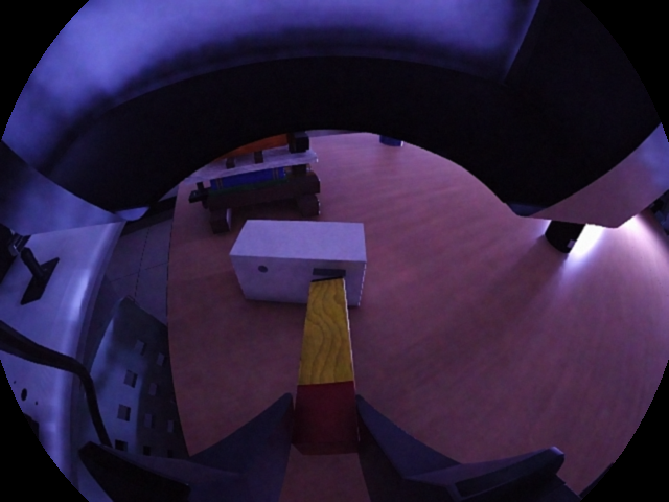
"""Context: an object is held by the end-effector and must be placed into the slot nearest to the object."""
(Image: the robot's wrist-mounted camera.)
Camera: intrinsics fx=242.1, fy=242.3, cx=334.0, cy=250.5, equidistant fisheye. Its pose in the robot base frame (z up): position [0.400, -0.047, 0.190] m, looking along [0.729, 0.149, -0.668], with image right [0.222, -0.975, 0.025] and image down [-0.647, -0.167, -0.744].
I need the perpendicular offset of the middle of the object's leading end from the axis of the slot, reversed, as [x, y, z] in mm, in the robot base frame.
[0.2, -0.9, -0.2]

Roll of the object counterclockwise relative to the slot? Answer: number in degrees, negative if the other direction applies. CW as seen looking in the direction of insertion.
10

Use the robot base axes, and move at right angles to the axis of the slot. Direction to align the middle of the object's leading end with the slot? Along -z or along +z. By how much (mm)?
0.2 mm -z

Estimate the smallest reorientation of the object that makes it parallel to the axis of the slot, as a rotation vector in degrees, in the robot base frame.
[3, -15, -3]

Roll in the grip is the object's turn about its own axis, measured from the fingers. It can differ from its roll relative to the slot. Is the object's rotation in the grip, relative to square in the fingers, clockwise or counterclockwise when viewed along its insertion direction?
Counterclockwise

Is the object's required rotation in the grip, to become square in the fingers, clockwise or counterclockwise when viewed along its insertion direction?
Clockwise

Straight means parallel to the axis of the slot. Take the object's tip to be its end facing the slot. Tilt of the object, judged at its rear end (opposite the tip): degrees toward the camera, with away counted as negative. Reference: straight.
16°

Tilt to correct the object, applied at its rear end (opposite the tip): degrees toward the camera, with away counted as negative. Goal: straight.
-16°
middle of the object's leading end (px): (327, 278)
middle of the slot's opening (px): (328, 272)
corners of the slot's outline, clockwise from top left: (311, 267), (346, 269), (345, 276), (312, 275)
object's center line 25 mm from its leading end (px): (327, 297)
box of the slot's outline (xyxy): [311, 267, 346, 276]
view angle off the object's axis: 33°
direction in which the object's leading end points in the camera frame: [-0.03, -0.44, 0.90]
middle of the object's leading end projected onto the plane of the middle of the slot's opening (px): (327, 272)
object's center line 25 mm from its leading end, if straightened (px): (325, 304)
